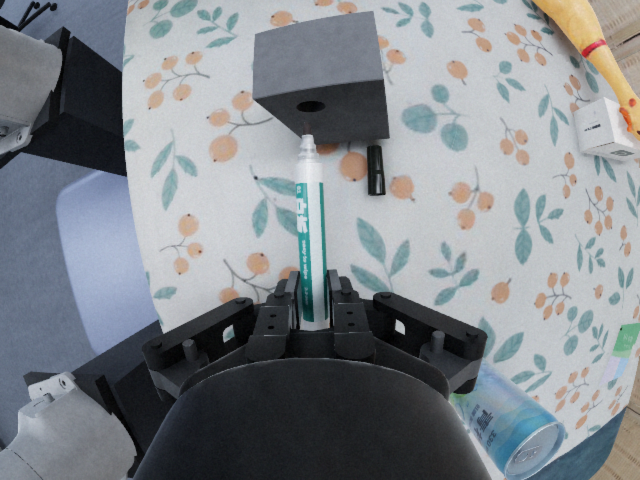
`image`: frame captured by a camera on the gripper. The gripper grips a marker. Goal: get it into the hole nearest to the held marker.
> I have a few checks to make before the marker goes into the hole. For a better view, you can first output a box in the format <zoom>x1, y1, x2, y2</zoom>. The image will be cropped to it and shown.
<zoom>220, 60, 370, 210</zoom>
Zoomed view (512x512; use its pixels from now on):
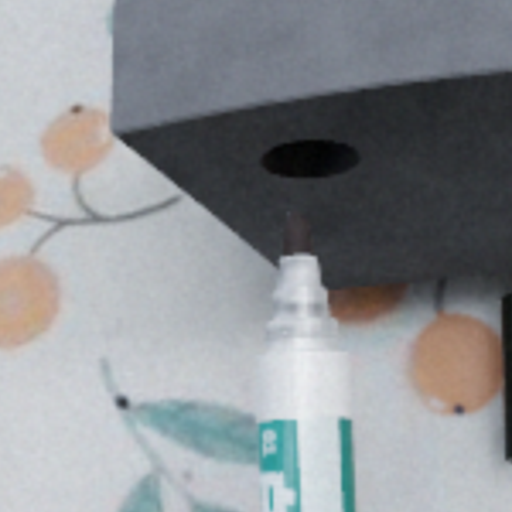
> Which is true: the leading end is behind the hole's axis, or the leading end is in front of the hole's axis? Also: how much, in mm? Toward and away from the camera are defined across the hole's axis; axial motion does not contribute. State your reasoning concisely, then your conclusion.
Leading end at (296, 212), hole at (310, 160)
Gap along the axis ≈ 11.2 mm
Pushed straight in, it lands at (294, 154)
Its miss has a component of 6.0 px toward the viewer
Scale that way ≈ 2.18 px/mm
Offset = 6.0 / 2.18 = 2.8 mm
So: in front, 2.8 mm
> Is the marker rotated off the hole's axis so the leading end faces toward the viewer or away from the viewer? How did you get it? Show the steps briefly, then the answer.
If it were straight, the marker would be seen about 70° from end-on
It's seen about 74° from end-on
Its back end leans 74 - 70 = 4° away from the viewer, so its leading end points toward the viewer
So: toward
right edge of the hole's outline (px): (360, 158)
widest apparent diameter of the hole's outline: 100 px
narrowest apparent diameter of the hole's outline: 38 px
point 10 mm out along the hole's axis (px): (312, 210)
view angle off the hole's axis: 67°
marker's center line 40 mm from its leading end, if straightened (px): (305, 436)
